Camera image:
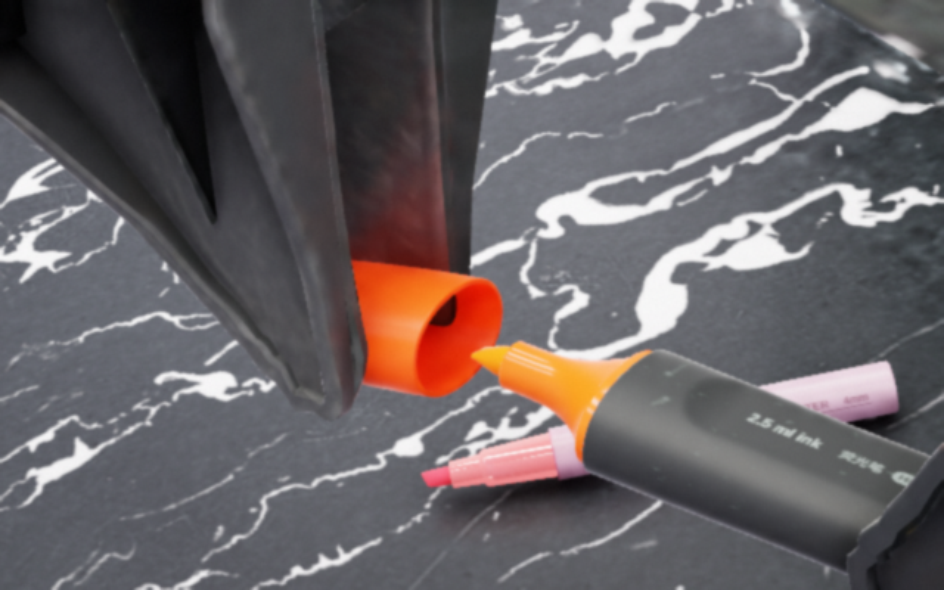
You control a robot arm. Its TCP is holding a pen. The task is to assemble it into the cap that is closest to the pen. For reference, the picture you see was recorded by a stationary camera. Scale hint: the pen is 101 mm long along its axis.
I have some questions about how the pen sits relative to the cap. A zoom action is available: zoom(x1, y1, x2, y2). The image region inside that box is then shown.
zoom(250, 210, 560, 520)
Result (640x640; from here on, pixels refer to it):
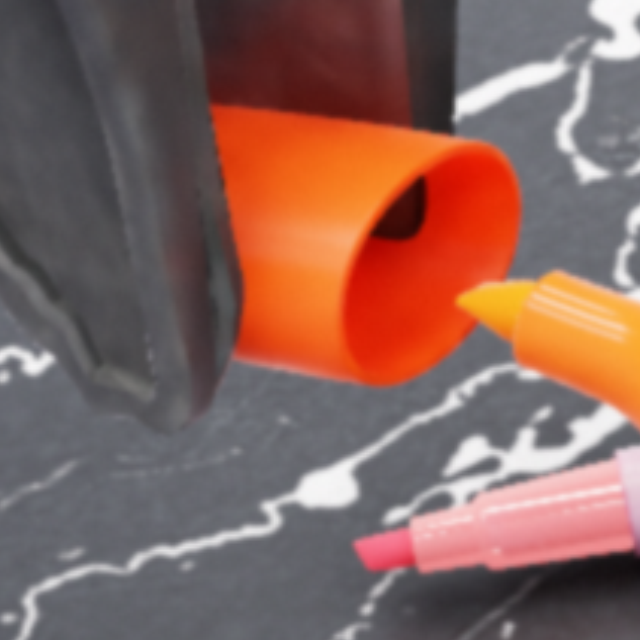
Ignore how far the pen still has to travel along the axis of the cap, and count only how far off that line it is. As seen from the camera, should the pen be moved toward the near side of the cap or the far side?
far
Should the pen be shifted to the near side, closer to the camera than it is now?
No
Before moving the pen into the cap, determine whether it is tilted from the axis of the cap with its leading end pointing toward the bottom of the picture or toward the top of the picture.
up
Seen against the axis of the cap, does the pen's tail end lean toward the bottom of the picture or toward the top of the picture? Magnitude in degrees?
10° down
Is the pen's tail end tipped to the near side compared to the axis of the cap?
no
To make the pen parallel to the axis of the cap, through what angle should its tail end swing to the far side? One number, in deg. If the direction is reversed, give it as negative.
-6
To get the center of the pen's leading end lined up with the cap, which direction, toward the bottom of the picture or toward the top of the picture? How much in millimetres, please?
1.6 mm up
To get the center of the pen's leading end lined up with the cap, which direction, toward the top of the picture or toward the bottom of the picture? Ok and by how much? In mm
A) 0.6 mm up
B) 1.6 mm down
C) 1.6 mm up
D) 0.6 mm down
C
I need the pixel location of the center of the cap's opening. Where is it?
[432, 263]
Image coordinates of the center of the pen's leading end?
[468, 290]
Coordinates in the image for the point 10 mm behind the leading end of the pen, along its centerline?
[579, 334]
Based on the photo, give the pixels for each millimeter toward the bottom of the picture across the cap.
12.9
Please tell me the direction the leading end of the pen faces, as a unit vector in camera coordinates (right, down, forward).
[-0.84, -0.33, 0.43]
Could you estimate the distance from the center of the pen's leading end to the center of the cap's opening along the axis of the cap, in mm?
5.7
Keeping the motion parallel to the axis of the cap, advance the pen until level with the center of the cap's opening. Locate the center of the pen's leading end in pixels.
[406, 279]
